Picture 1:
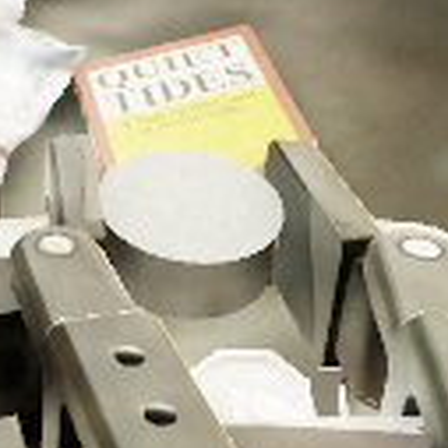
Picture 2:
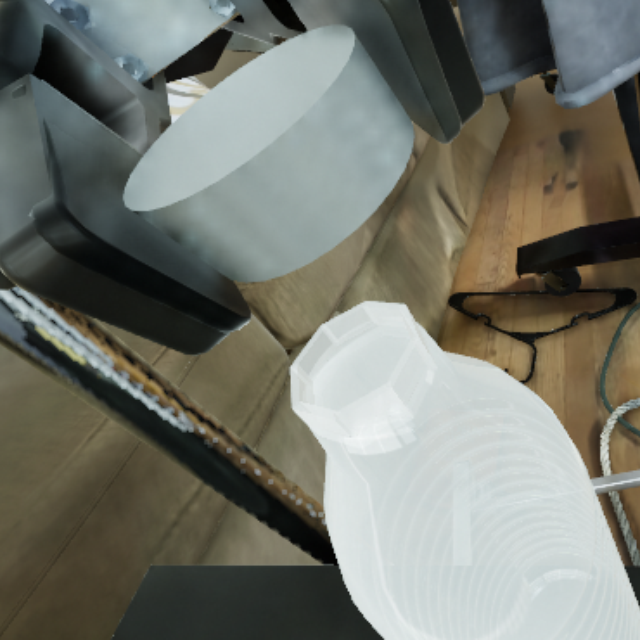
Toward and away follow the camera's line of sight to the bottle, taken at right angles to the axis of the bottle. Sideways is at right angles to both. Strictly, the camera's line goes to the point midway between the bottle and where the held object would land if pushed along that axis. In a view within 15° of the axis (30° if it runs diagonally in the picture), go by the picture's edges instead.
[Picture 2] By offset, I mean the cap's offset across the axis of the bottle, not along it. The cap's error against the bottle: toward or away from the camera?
Toward
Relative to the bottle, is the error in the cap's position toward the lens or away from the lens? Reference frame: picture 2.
Toward the lens
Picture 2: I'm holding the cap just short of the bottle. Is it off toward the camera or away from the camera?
It's off toward the camera.
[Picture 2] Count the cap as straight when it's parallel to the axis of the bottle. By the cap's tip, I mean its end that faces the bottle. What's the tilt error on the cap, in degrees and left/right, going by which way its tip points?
11° right
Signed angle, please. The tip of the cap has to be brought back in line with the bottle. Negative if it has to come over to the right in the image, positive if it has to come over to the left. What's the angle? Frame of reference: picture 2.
11°
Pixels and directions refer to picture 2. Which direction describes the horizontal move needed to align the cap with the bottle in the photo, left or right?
Left
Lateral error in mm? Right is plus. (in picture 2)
8.9 mm
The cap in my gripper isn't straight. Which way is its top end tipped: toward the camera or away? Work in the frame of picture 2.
Toward the camera.
